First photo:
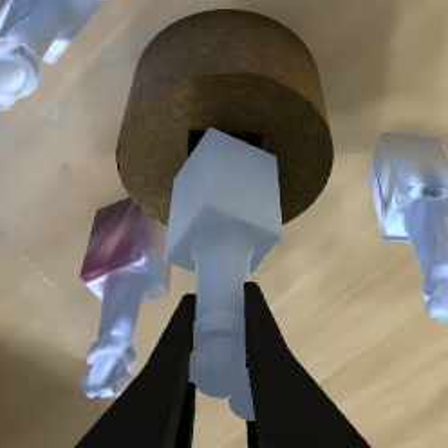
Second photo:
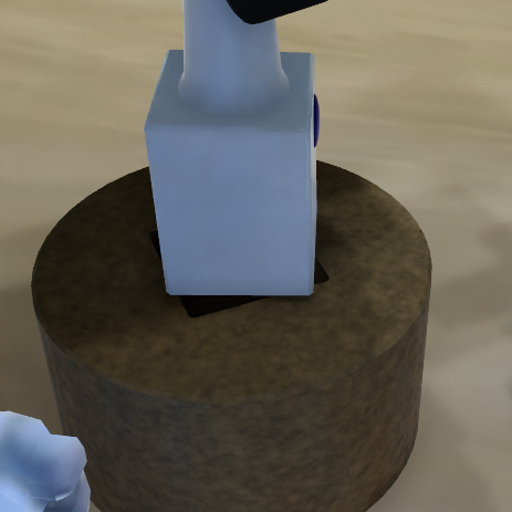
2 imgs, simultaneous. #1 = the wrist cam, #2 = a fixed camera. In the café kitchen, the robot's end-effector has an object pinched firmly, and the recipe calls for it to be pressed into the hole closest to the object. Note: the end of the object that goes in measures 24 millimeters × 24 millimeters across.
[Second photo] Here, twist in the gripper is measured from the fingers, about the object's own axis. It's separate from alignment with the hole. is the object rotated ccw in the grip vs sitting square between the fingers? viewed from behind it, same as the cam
no

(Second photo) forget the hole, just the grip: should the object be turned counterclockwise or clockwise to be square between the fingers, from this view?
counterclockwise

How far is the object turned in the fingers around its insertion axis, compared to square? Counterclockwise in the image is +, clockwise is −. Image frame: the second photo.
-30°

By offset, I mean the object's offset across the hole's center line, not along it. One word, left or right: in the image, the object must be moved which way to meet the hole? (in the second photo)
left

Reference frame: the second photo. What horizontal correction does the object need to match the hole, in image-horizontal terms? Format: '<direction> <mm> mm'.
left 1.5 mm

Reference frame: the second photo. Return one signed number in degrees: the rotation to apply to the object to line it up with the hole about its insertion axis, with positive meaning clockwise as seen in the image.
-25
